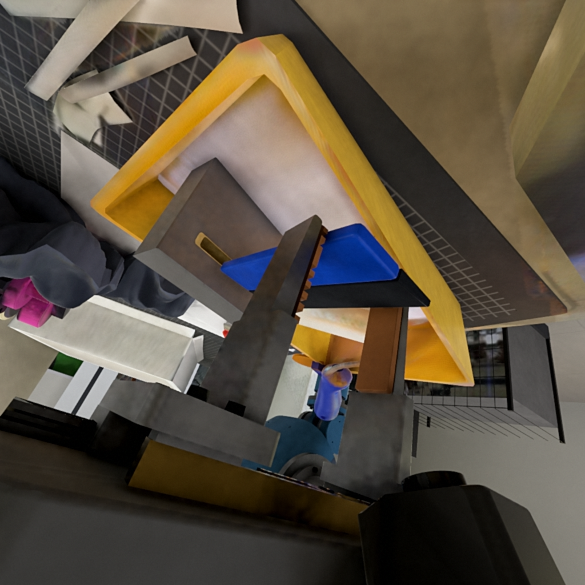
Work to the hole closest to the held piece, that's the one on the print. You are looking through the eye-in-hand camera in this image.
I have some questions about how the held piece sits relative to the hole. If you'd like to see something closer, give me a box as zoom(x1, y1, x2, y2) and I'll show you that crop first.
zoom(110, 120, 470, 480)
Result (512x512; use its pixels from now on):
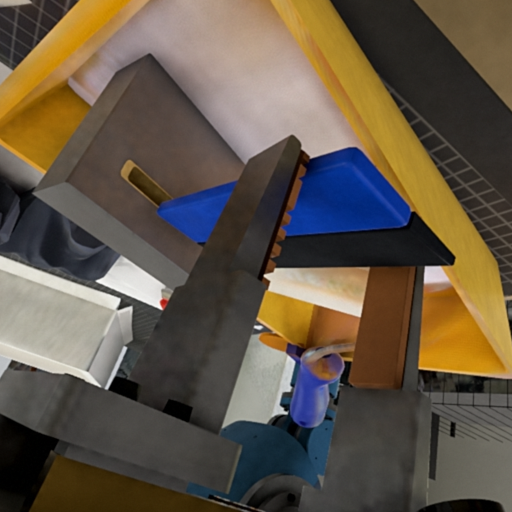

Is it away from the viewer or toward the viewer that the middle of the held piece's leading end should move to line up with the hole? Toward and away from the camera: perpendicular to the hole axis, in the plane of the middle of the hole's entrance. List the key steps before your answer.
Leading end at (201, 240), hole at (173, 209)
Gap along the axis ≈ 10.6 mm
Pushed straight in, it lands at (184, 242)
Its miss has a component of 5.9 px away from the viewer
Scale that way ≈ 1.73 px/mm
Offset = 5.9 / 1.73 = 3.4 mm
Final answer: Toward

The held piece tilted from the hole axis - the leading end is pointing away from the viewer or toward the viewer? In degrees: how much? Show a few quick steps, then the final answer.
Leading end at (201, 240)
50 mm back along its center line: (279, 232)
If it were straight, that would be at (301, 228)
The difference has a component of 19.3 px toward the viewer
At about 1.6 px/mm, that's 19.3 / 1.6 = 12.1 mm
Its back end leans asin(12.1 / 50) = 14° that way, so its leading end points away from the viewer
Final answer: Away, 14°
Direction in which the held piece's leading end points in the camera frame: [-0.62, 0.04, 0.78]
